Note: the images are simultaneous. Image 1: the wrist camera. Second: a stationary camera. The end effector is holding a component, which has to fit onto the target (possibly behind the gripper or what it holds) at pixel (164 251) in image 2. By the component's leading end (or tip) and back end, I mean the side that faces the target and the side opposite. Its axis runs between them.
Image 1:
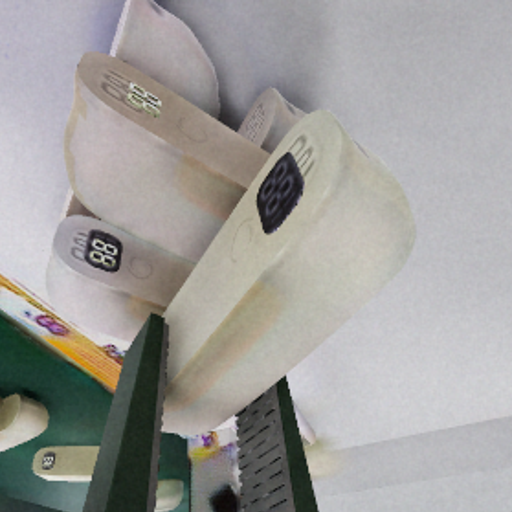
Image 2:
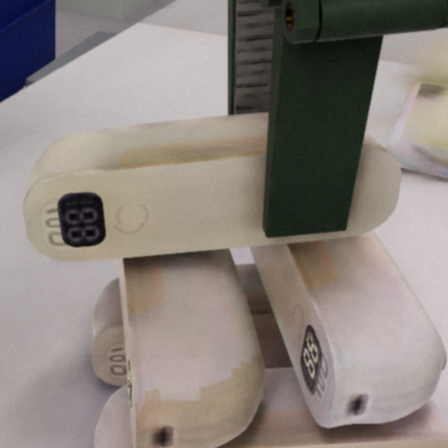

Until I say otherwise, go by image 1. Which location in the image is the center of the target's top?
[241, 237]

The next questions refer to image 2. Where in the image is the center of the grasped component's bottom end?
[203, 224]

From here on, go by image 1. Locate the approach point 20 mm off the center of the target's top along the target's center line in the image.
[248, 282]

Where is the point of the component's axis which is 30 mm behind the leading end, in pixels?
[241, 355]

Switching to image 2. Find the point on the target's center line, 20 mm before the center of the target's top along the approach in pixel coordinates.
[166, 200]

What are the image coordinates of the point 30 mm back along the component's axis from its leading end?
[201, 145]

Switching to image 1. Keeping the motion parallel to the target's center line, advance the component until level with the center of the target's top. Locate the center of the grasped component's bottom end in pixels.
[229, 268]

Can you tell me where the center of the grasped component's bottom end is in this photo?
[231, 283]

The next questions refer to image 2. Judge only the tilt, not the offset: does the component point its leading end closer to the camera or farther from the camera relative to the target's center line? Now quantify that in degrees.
Farther, 1 degree

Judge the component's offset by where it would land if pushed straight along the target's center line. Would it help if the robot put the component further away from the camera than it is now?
No

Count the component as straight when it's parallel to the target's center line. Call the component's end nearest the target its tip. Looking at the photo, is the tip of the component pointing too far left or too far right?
It's pointing too far right.

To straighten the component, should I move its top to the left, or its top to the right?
Top to the right

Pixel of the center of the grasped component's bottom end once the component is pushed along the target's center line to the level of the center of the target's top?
[201, 242]

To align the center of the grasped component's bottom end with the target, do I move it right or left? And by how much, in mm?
Left, 12 mm

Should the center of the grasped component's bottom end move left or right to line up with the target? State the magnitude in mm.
Left, 12 mm

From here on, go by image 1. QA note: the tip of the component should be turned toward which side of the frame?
Right

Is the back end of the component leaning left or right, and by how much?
Right, 2°
